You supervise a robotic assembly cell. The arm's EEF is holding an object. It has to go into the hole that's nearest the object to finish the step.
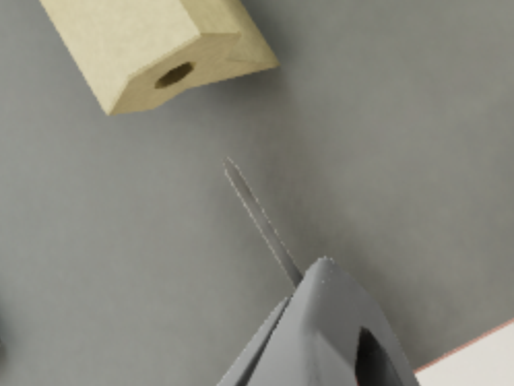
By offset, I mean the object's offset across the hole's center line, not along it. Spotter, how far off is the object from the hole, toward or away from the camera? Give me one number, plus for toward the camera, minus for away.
-9 mm
